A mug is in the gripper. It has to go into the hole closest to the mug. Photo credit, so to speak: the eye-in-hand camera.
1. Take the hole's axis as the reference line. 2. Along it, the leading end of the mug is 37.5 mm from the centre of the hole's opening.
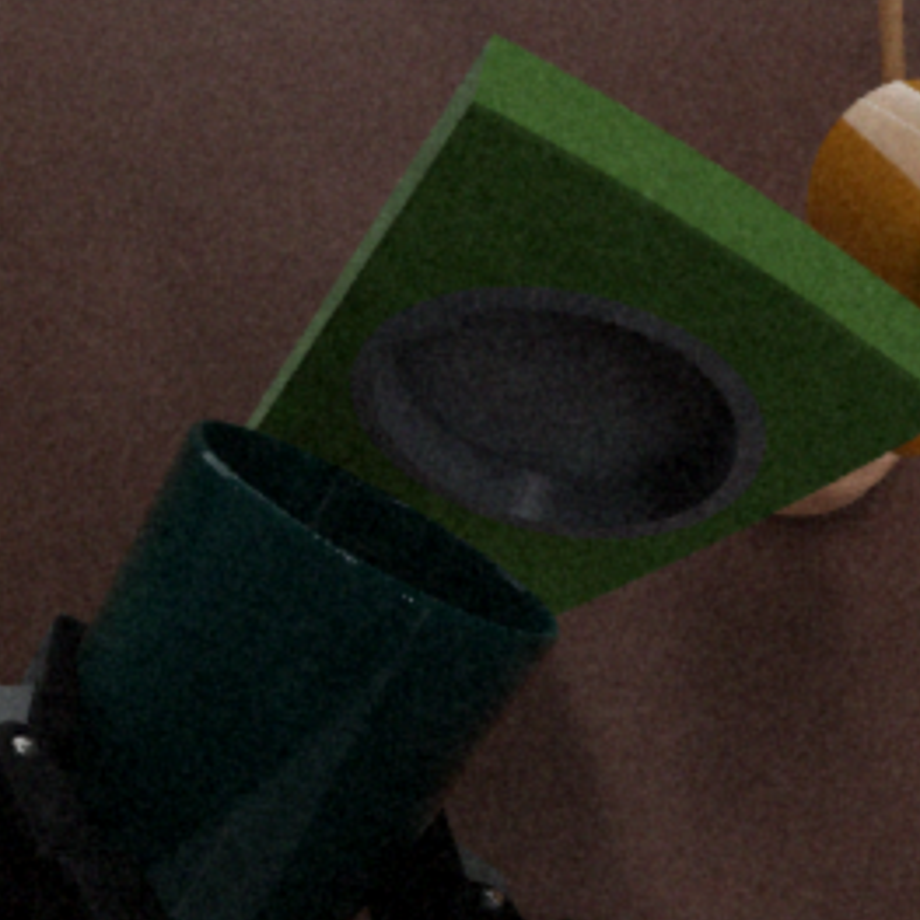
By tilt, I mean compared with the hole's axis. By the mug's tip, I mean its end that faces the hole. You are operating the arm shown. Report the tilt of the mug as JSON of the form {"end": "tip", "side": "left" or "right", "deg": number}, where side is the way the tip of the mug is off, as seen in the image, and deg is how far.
{"end": "tip", "side": "right", "deg": 15}

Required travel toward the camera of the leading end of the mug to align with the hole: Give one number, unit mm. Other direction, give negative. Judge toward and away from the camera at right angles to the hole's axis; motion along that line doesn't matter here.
-18

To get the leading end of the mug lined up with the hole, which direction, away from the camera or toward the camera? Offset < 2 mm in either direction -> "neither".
Away

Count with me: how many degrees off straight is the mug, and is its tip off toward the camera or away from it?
34 degrees, toward the camera.

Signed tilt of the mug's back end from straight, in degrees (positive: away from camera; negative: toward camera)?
+34°
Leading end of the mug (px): [380, 521]
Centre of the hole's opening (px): [553, 434]
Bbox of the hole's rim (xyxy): [375, 307, 738, 527]
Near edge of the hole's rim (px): [594, 317]
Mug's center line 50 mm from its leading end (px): [242, 750]
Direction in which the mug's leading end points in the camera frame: [0.48, -0.87, -0.12]
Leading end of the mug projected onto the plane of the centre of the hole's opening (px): [432, 351]
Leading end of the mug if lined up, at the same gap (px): [517, 600]
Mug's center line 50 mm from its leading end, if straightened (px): [286, 802]
